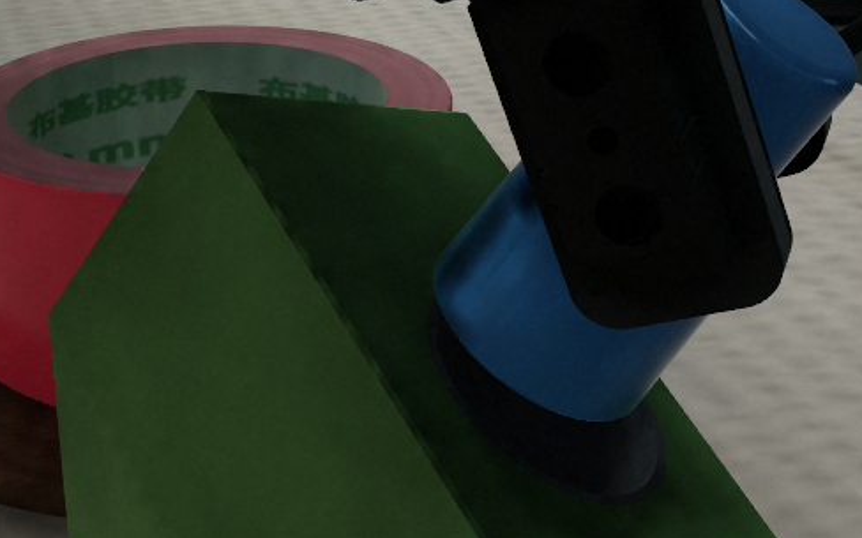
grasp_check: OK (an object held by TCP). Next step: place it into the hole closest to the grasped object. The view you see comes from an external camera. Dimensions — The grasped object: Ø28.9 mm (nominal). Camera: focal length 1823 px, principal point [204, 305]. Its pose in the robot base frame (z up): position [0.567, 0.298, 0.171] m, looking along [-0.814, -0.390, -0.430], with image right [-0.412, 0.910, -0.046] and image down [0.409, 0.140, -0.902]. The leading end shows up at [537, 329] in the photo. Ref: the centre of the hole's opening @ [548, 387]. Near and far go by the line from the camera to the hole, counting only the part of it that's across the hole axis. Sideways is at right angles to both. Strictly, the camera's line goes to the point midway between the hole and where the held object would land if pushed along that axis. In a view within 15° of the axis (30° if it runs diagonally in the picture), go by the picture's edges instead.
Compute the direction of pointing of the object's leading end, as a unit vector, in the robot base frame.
[-0.01, -0.54, -0.84]
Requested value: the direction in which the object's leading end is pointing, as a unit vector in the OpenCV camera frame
[-0.45, 0.68, 0.58]
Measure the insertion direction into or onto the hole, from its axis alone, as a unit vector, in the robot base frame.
[0.00, -0.57, -0.82]
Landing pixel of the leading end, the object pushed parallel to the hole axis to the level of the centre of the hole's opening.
[509, 359]
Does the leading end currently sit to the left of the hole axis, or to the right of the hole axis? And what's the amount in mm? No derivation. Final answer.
5.6 mm left
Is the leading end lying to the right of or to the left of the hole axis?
Left
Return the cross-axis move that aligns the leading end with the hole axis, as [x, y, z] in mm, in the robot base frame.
[-0.6, 4.7, -3.3]
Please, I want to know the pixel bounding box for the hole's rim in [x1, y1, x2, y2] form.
[436, 288, 657, 494]
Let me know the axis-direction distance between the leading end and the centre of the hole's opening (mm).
5.6
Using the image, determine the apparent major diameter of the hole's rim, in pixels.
270
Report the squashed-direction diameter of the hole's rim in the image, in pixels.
135
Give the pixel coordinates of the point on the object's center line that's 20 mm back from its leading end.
[636, 209]
